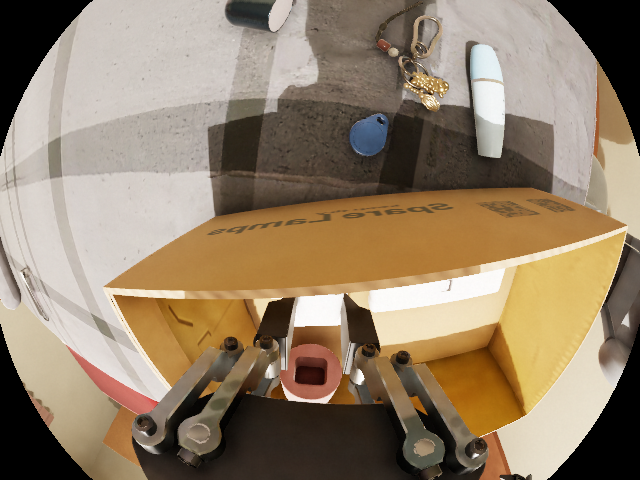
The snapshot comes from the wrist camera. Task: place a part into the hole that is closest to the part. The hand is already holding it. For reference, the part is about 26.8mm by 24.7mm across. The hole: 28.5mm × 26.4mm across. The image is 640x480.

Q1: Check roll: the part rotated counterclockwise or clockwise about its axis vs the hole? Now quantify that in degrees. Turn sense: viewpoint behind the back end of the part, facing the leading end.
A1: counterclockwise, 1°
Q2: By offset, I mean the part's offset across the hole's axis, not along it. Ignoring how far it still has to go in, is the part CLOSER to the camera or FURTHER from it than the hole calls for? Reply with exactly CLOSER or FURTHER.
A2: FURTHER
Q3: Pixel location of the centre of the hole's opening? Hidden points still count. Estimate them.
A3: (310, 370)
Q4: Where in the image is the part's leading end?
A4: (318, 309)
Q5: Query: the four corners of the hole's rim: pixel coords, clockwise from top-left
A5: (295, 355), (327, 358), (326, 385), (292, 383)
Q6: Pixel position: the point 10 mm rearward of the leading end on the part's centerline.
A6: (319, 299)
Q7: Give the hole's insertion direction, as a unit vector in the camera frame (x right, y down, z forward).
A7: [-0.08, 0.78, 0.62]
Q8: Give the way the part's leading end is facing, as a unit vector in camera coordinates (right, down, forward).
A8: [-0.07, 0.84, 0.54]
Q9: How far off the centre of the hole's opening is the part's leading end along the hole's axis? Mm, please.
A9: Hard to tell at this size: about 54 to 75 mm. A closer look would settle it.
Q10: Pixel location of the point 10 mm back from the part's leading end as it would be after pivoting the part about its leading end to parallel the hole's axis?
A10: (319, 300)
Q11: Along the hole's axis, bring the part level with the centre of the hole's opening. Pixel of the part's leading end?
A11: (313, 350)
